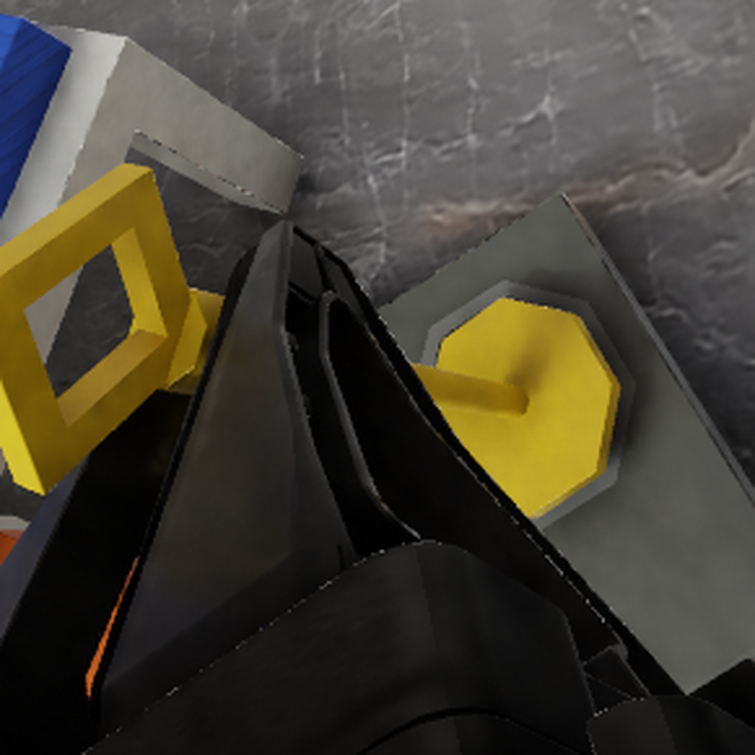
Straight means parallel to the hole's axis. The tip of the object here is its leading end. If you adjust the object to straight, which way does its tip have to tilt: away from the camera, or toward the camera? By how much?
Away from the camera, 8 degrees
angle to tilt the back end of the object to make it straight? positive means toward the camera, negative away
+8°
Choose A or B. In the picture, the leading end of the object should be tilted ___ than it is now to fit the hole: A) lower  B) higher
A
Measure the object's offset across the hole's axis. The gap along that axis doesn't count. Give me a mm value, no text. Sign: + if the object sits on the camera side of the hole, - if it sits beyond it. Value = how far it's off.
3.1
